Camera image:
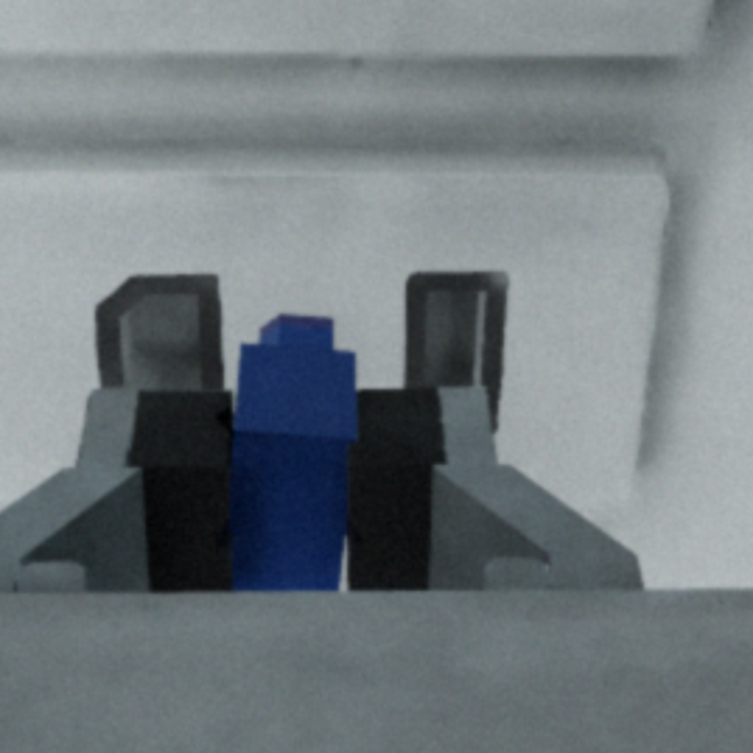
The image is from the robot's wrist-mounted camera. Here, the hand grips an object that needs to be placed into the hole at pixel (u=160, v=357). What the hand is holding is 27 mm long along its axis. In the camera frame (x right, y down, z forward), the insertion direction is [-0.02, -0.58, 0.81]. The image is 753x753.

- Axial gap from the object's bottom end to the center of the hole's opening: 25.3 mm
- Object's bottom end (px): [291, 380]
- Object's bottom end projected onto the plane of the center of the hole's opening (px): [292, 265]
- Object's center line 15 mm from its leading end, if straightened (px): [289, 458]
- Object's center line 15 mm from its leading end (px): [289, 455]

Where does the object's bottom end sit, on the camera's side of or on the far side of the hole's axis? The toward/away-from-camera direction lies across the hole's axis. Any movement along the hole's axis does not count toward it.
Camera's side

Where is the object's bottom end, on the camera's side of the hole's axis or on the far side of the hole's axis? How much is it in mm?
14.6 mm to the camera's side
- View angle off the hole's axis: 32.9°
